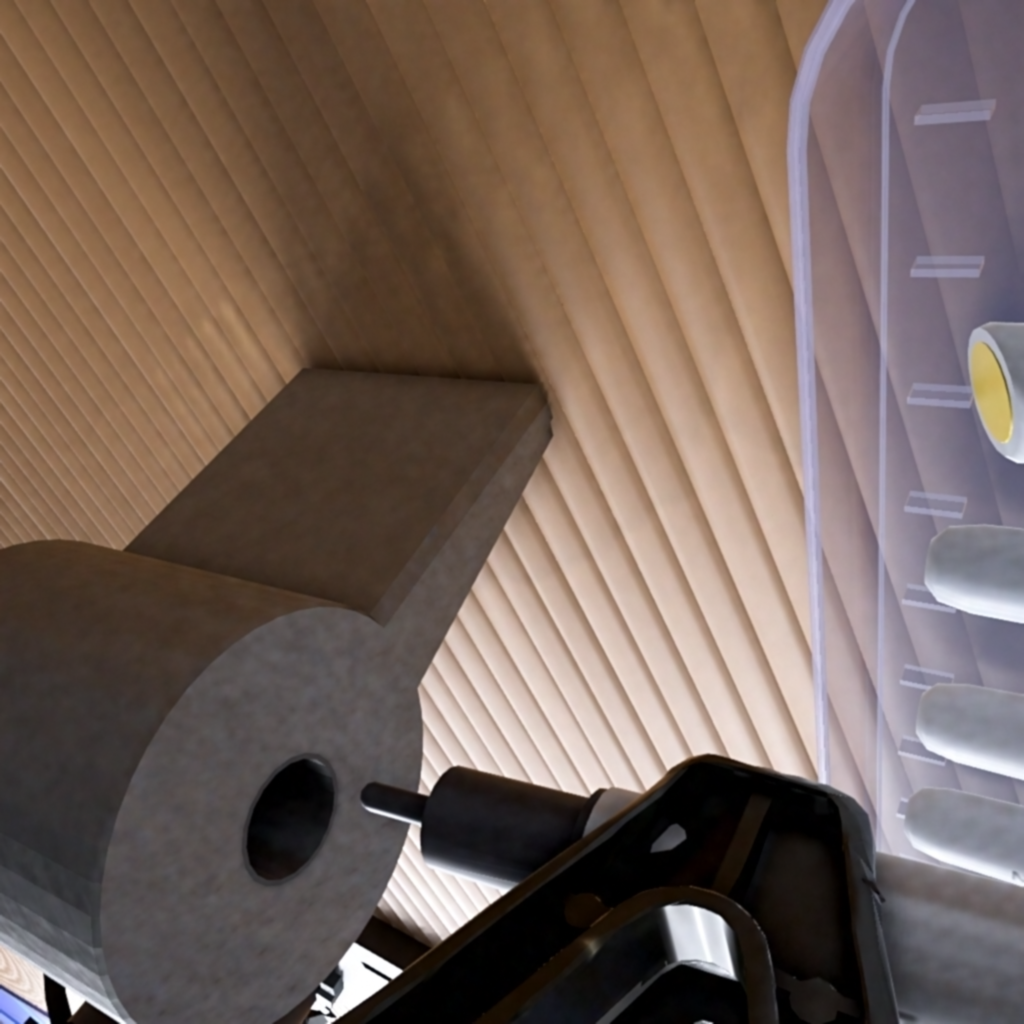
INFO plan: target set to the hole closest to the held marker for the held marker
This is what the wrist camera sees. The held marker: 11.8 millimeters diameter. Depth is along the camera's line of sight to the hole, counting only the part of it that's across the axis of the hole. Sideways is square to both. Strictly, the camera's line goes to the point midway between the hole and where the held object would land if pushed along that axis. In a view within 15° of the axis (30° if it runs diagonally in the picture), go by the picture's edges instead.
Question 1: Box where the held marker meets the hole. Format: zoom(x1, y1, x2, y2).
zoom(170, 540, 640, 1010)
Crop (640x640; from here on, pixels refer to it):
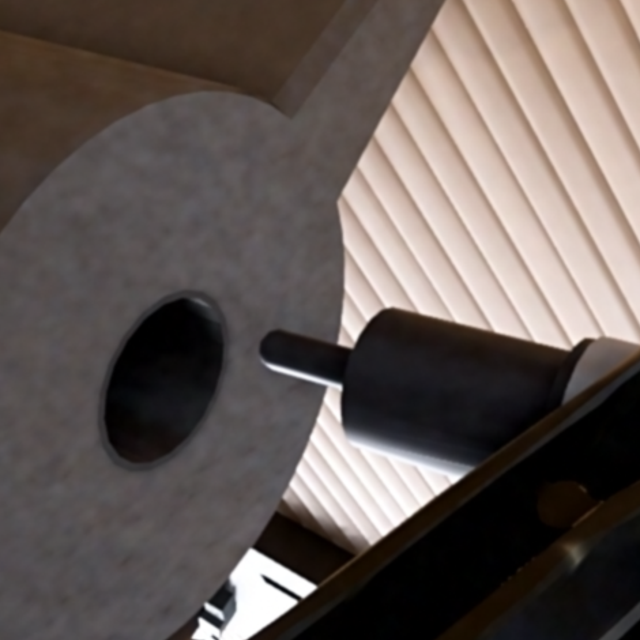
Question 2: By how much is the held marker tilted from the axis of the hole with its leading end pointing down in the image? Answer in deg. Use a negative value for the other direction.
4
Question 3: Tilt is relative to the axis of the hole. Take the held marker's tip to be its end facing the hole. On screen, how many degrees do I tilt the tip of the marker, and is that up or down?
4°, up
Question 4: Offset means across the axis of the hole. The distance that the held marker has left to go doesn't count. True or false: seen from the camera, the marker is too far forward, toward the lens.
True
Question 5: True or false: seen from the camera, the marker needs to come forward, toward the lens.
False
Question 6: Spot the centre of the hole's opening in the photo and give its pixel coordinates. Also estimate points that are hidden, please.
(167, 379)
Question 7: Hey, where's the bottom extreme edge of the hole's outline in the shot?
(131, 463)
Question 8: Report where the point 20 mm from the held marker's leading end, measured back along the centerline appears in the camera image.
(521, 416)
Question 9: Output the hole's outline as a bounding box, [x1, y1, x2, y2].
[104, 298, 223, 462]
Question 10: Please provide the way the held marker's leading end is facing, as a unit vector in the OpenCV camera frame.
[-0.89, -0.09, 0.46]
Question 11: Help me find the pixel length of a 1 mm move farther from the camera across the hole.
8.3
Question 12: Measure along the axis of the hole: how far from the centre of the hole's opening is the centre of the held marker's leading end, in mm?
10.1 mm
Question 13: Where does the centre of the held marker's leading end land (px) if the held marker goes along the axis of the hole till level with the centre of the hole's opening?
(158, 305)
